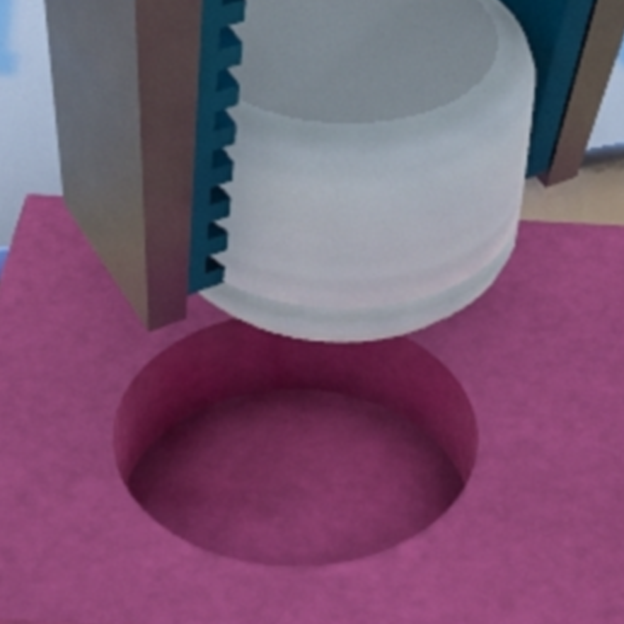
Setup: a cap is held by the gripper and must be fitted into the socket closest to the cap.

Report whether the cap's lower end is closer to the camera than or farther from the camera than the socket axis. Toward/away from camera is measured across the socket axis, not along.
farther

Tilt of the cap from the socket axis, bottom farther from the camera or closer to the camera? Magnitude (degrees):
farther, 1°

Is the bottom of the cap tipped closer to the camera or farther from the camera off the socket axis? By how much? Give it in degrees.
farther, 1°
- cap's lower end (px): [337, 238]
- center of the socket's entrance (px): [295, 429]
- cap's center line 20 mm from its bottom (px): [343, 52]
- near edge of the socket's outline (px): [292, 566]
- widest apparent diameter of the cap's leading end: 340 px
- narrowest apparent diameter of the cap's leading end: 213 px
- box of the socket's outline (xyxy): [112, 311, 478, 565]
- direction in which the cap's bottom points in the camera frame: [-0.02, 0.70, 0.71]
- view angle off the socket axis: 46°
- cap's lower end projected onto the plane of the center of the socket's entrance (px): [334, 368]
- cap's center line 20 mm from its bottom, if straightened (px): [342, 50]
